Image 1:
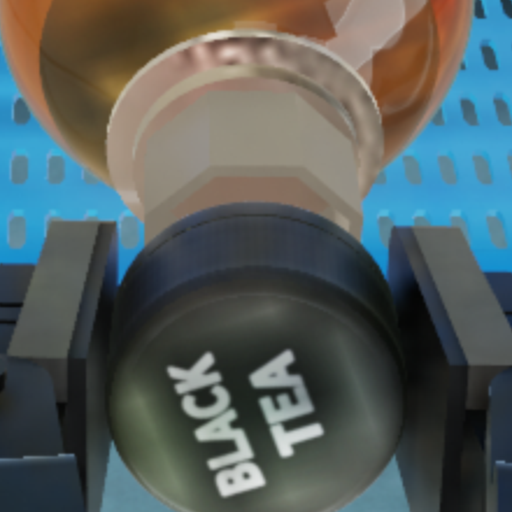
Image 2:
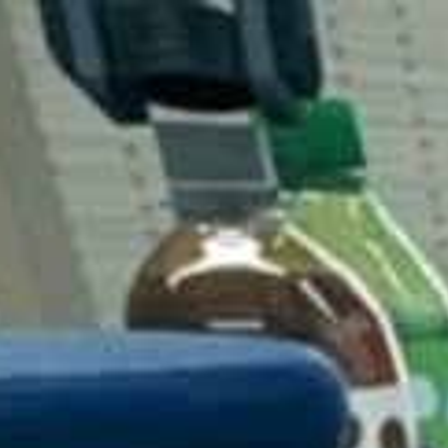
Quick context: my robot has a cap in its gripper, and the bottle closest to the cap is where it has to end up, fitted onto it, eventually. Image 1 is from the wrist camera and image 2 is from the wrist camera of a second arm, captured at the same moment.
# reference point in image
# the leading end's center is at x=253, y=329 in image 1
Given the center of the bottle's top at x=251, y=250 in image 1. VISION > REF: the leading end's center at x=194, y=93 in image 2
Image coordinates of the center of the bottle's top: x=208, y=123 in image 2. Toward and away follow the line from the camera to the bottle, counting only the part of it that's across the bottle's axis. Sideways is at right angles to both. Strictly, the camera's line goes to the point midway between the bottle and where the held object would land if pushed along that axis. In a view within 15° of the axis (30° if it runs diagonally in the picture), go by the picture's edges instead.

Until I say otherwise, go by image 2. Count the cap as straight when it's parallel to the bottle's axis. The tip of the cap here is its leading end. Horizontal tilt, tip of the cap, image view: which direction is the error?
Left

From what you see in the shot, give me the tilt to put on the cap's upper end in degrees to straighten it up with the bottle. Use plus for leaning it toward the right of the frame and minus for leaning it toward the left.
-2.0°

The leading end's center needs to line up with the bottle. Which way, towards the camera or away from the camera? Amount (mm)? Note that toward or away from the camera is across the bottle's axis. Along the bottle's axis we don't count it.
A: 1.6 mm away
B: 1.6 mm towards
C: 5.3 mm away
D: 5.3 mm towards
C

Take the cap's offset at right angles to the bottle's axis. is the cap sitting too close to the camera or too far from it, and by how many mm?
too close to the camera, 5.3 mm

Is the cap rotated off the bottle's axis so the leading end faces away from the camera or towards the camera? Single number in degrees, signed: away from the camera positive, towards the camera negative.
-15.3

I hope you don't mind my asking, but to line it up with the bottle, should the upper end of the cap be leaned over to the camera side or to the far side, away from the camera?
Camera side
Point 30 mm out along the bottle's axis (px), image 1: x=265, y=469
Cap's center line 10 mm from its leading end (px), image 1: x=255, y=378
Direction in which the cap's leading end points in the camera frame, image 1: [0.02, -0.38, 0.93]
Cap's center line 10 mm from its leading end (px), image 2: x=184, y=47
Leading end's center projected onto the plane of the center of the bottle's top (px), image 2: x=202, y=123
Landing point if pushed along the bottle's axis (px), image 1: x=250, y=288

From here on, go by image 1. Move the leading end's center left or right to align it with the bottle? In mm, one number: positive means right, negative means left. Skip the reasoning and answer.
+0.3

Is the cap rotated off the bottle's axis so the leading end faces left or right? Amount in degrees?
0.7 deg right
